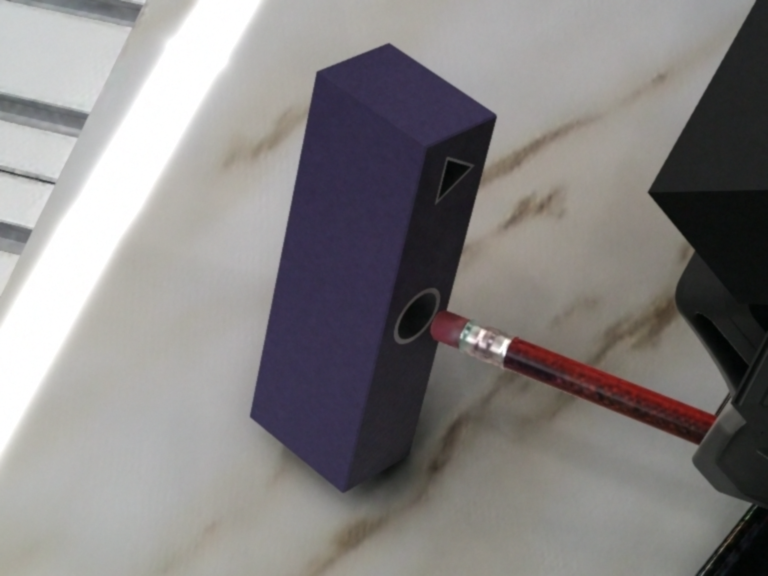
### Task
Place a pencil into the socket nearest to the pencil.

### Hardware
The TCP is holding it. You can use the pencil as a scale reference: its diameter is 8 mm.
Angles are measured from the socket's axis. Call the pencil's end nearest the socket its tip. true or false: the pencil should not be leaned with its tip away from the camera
false

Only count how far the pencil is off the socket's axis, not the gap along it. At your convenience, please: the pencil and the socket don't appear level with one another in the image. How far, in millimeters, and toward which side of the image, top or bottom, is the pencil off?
Toward the top, 1 mm

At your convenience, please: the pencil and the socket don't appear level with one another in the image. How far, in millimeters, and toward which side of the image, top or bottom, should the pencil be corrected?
Toward the bottom, 1 mm

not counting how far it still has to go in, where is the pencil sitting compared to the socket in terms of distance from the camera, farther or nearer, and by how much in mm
farther, 3 mm

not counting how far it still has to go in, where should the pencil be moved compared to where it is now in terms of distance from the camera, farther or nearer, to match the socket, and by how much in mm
nearer, 3 mm

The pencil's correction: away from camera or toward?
Toward the camera.

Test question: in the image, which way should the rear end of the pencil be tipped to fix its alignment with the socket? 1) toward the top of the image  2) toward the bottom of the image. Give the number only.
2

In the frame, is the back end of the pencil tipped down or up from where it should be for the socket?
up

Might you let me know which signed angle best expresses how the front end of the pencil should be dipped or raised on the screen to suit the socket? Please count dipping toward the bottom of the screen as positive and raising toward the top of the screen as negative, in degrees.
-14°
